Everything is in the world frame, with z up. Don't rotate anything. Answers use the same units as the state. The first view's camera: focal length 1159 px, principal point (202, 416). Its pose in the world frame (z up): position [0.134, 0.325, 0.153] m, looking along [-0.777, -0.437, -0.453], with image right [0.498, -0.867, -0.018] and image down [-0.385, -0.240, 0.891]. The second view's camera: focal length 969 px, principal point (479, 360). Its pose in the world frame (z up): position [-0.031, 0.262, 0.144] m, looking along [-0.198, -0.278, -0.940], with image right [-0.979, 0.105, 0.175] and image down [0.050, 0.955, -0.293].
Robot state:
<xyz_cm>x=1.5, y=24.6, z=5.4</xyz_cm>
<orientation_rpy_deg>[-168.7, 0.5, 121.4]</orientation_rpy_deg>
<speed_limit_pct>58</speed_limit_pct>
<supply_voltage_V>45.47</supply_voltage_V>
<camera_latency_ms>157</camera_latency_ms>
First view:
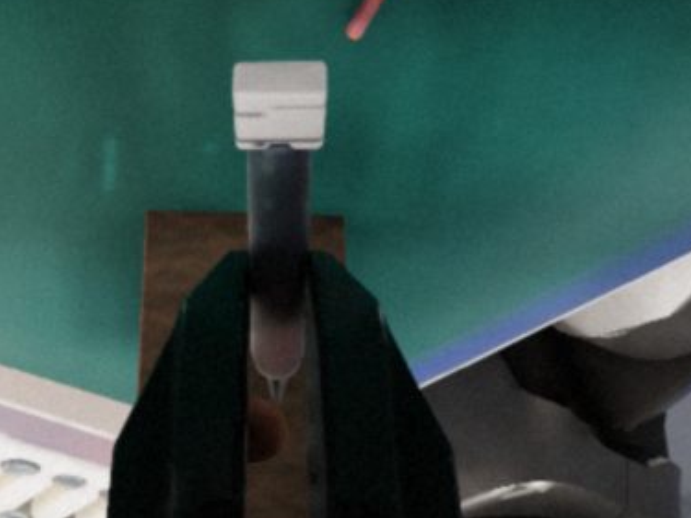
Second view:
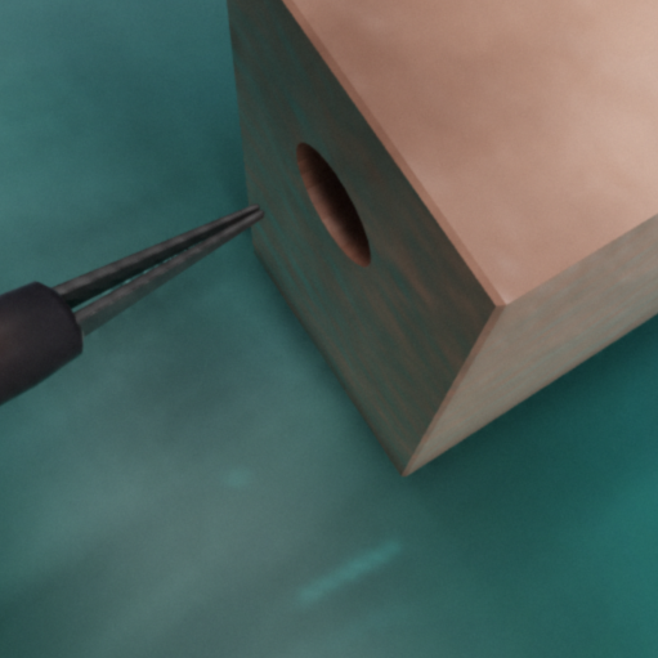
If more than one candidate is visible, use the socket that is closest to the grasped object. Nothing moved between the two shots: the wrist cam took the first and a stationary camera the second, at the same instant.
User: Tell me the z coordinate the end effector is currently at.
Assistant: 5.4 cm

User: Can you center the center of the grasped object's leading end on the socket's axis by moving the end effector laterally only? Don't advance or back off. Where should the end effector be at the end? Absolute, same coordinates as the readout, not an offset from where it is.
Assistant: x=1.3, y=25.0, z=5.7
